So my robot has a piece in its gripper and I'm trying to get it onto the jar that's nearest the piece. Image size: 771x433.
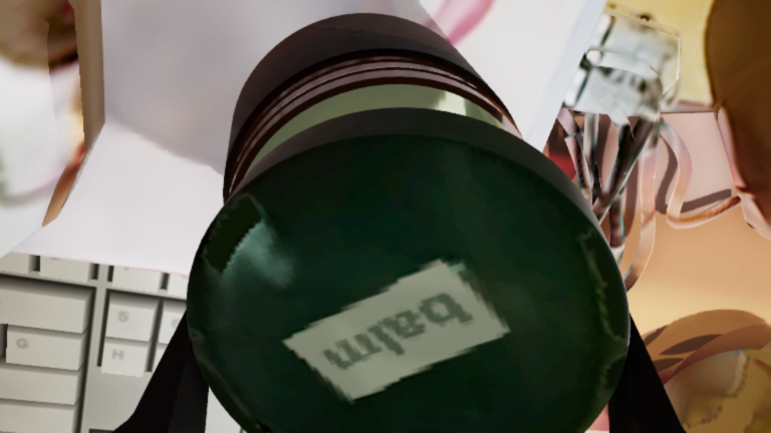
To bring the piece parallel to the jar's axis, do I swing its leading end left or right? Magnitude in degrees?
left, 13°

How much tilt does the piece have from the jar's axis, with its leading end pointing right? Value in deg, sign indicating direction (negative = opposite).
13

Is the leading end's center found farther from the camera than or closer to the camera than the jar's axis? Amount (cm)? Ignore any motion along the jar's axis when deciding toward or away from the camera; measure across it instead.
farther, 0.34 cm

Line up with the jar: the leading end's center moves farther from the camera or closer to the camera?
closer

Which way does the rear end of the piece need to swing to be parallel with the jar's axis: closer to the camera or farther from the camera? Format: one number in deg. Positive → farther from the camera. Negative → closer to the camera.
8
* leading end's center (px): (406, 298)
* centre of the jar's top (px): (388, 230)
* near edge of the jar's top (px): (345, 82)
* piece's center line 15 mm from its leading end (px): (401, 344)
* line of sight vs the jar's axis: 34°
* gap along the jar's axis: 2.09 cm
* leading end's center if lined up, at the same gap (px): (404, 285)
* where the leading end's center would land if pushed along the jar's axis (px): (389, 242)
